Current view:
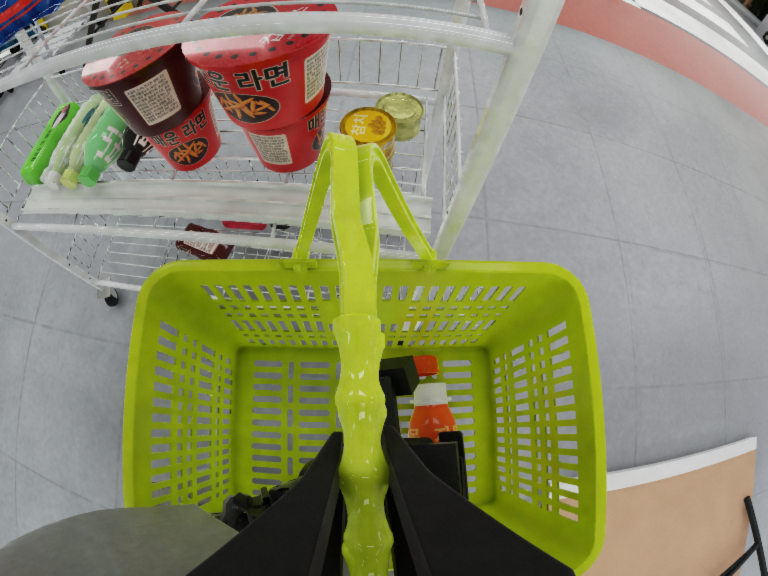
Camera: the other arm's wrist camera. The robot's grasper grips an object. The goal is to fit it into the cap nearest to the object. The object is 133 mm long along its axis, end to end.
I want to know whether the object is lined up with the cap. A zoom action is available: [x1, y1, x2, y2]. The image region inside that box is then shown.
[370, 340, 480, 450]
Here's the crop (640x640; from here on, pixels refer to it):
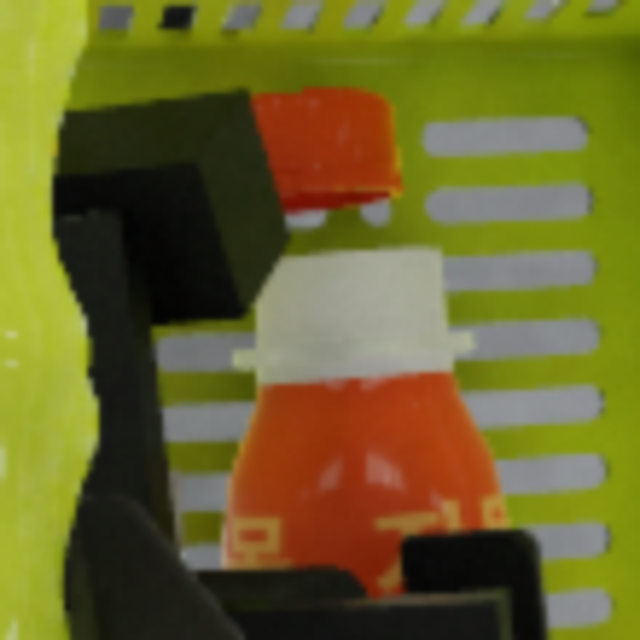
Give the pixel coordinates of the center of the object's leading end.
(346, 258)
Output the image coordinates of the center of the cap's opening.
(295, 203)
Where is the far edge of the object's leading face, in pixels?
(346, 264)
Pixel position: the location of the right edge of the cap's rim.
(394, 193)
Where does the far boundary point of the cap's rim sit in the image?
(297, 212)
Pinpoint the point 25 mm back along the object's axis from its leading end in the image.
(356, 395)
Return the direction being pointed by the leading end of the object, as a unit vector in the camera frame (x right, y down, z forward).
[-0.05, -0.94, 0.33]
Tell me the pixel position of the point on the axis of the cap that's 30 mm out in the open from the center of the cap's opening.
(309, 367)
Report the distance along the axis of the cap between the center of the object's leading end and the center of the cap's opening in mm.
10.9 mm
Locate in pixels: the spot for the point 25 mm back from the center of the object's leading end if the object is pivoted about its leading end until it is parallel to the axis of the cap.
(358, 395)
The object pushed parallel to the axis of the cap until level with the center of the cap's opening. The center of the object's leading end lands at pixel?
(341, 198)
